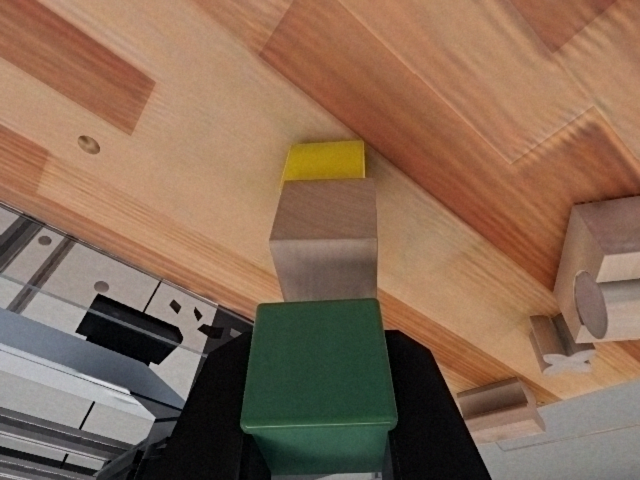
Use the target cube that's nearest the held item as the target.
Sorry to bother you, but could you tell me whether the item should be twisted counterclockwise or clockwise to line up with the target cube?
Counterclockwise

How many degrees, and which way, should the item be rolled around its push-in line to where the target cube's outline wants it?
1.7° counterclockwise.

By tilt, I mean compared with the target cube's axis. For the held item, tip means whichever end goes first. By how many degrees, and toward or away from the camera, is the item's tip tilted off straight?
1.8 degrees, away from the camera.

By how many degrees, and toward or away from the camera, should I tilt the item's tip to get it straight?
1.8 degrees, toward the camera.

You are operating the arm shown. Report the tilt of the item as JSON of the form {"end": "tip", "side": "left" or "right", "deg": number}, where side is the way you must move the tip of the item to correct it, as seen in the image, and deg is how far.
{"end": "tip", "side": "right", "deg": 5.1}

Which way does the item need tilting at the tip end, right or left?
Right

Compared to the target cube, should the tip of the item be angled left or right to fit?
Right.
